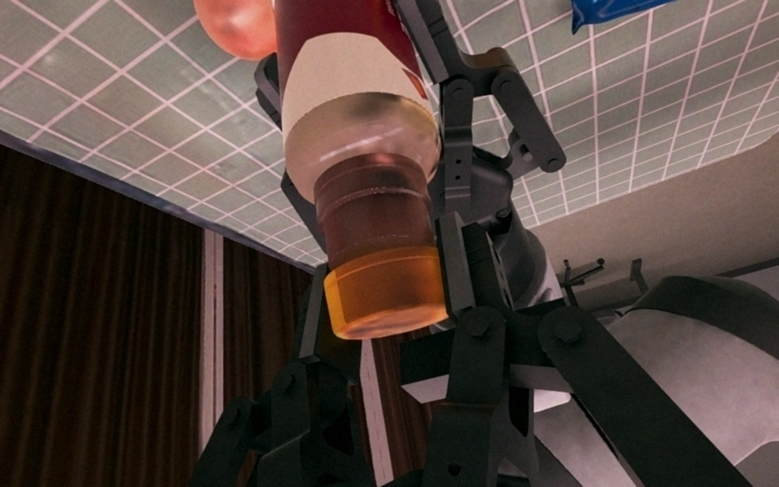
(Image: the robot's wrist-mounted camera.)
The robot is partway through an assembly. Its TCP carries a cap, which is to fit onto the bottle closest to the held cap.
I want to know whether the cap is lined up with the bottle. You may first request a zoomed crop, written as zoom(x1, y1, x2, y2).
zoom(300, 210, 500, 410)
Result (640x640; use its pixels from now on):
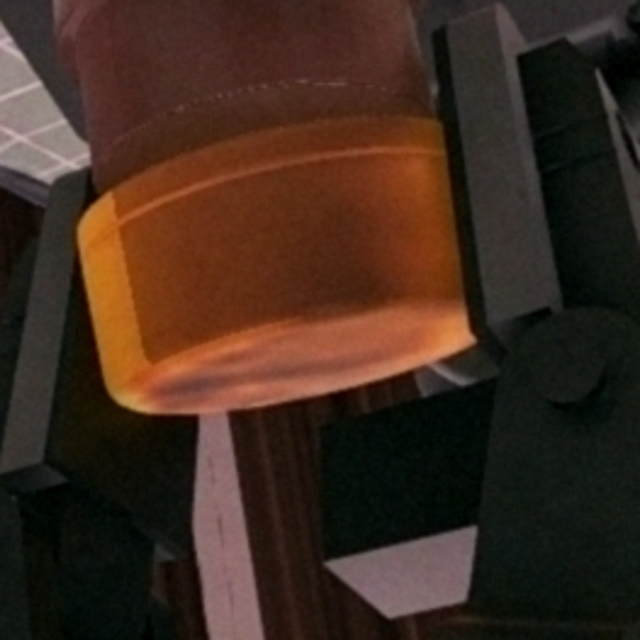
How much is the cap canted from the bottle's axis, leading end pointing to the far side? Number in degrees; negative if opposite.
-4
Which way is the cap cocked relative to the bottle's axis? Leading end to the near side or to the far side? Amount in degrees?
4° to the near side
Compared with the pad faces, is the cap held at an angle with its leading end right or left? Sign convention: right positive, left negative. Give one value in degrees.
0
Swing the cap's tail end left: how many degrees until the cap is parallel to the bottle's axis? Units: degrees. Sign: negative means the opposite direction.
2
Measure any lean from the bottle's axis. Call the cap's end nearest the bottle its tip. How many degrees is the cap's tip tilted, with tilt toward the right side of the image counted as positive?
-2°
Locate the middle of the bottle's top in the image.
(267, 164)
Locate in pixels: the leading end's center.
(279, 198)
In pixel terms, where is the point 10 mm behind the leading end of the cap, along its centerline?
(301, 296)
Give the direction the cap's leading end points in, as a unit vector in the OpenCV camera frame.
[-0.21, -0.91, 0.36]
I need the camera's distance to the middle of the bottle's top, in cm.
13.2 cm
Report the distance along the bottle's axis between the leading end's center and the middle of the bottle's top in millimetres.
4 mm
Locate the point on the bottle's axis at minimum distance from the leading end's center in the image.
(274, 199)
